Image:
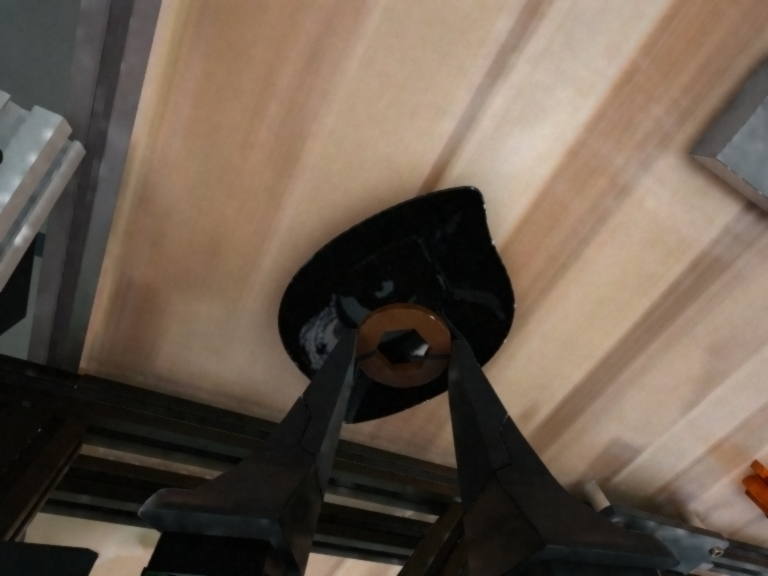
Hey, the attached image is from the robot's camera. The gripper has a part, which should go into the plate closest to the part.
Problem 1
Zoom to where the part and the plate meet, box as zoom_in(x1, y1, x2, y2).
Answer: zoom_in(180, 30, 630, 480)
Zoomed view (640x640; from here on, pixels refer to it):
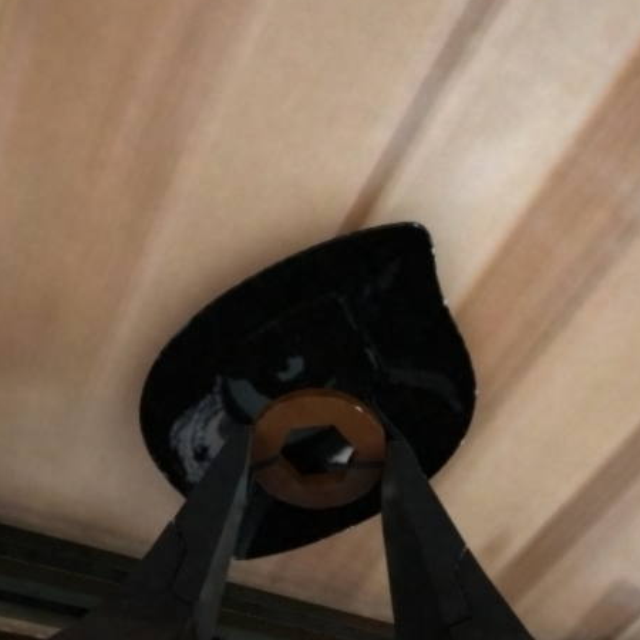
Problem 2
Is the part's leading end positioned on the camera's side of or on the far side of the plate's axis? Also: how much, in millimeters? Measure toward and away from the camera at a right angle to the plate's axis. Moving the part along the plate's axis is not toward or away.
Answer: 6.8 mm to the far side
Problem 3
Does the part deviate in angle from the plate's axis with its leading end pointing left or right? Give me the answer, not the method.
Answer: right
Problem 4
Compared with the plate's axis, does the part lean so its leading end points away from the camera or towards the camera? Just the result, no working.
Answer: away
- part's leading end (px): (316, 445)
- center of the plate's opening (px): (313, 417)
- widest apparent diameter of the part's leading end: 135 px
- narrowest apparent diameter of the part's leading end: 110 px
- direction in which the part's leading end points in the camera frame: [0.05, -0.47, 0.88]
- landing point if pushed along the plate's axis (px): (314, 438)
